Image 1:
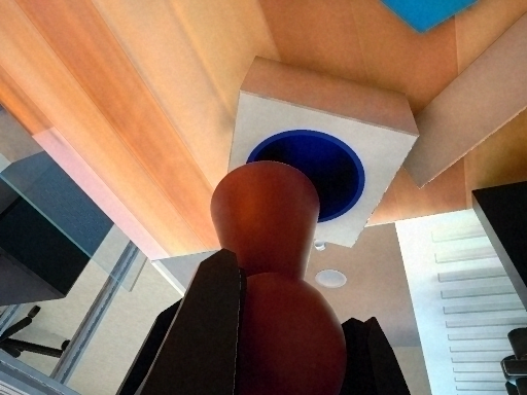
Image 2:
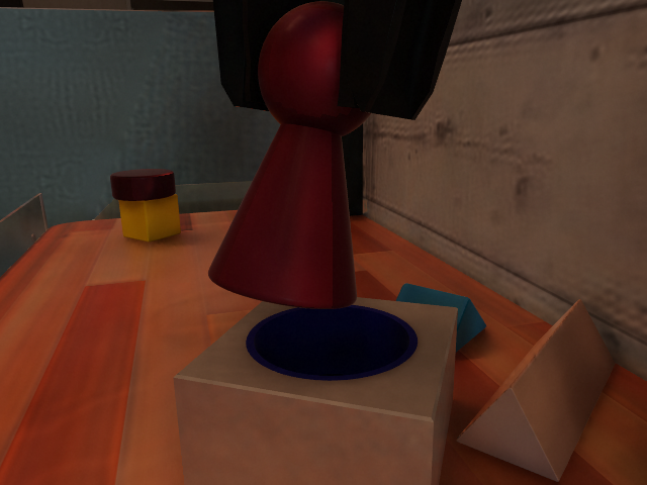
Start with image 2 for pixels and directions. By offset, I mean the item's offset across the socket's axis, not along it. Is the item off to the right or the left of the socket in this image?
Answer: The left
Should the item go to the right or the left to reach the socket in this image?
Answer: The right
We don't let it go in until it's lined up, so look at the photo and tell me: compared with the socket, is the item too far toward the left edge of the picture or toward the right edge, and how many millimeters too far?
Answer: Toward the left edge, 13 mm
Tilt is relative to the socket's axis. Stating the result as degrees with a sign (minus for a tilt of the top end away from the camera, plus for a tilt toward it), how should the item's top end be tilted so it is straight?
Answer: +9°
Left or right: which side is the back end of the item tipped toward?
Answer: Right
